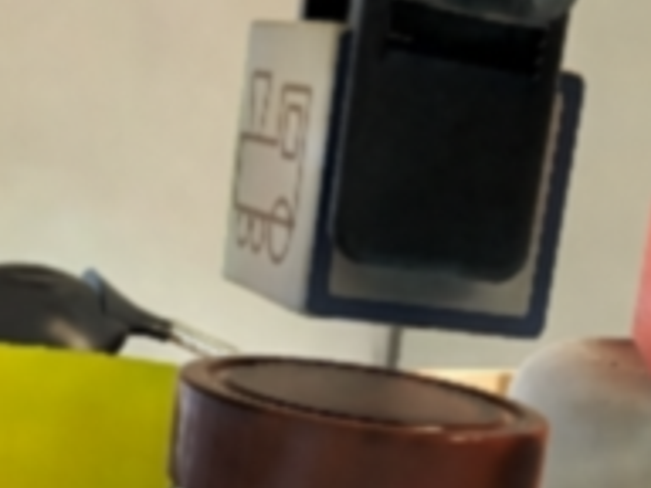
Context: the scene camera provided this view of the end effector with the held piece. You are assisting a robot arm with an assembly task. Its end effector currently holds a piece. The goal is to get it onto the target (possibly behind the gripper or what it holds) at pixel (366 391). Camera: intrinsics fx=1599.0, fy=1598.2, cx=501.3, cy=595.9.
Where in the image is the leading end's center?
(375, 309)
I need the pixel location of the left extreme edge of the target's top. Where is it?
(175, 364)
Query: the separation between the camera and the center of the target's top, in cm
18.8 cm
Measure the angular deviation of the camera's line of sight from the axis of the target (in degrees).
80°
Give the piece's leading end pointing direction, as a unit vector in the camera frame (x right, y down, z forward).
[-0.16, 0.95, 0.27]
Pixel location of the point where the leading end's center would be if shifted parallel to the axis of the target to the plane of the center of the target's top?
(365, 383)
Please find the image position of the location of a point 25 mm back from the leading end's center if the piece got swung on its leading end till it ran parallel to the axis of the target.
(404, 89)
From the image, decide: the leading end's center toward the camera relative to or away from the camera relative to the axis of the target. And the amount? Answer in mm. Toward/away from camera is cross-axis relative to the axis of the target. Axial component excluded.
Can't tell exactly from this view: somewhere between 3.0 mm away and 13.0 mm away. A closer look or another angle would help.
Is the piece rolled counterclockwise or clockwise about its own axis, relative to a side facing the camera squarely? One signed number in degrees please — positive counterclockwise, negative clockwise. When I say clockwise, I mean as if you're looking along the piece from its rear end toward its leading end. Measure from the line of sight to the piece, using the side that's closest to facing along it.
24
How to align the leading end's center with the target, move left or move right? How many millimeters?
Right, 0.2 mm
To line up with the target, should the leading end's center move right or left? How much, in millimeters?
Right, 0.2 mm
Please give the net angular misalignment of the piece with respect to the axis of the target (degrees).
1°
